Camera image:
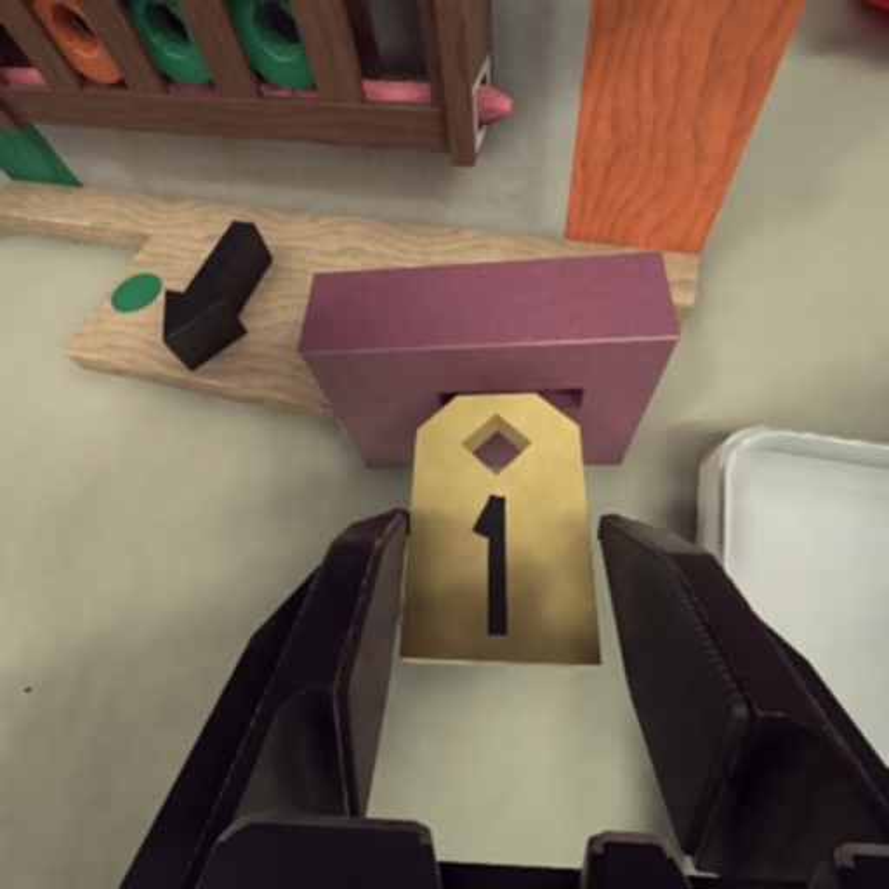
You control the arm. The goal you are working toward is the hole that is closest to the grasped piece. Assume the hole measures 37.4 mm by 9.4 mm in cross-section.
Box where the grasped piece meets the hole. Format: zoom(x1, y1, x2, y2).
zoom(240, 250, 680, 690)
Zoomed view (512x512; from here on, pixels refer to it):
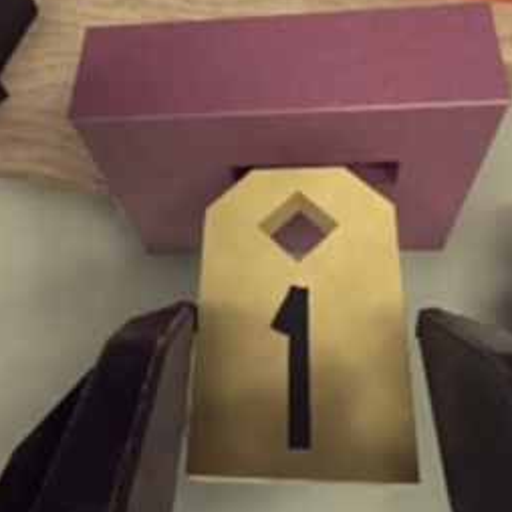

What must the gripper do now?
Move the grasped piece 3.2 mm right and 10.6 mm farther from the camera. Then push it straight in.

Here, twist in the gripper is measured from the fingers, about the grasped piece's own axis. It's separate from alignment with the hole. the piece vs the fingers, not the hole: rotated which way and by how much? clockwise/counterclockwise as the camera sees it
counterclockwise, 5.9°

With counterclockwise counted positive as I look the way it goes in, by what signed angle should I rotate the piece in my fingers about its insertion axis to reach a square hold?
-5.9°

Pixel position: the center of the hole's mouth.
(313, 175)

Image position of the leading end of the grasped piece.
(298, 178)

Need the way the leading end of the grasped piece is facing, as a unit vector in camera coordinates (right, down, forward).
[0.04, -0.88, 0.47]

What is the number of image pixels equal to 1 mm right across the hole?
4.5

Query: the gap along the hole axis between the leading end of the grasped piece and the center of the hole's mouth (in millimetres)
7.4 mm

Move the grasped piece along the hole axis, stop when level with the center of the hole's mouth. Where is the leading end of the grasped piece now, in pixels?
(297, 148)

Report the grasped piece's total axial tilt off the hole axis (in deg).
0.4 degrees
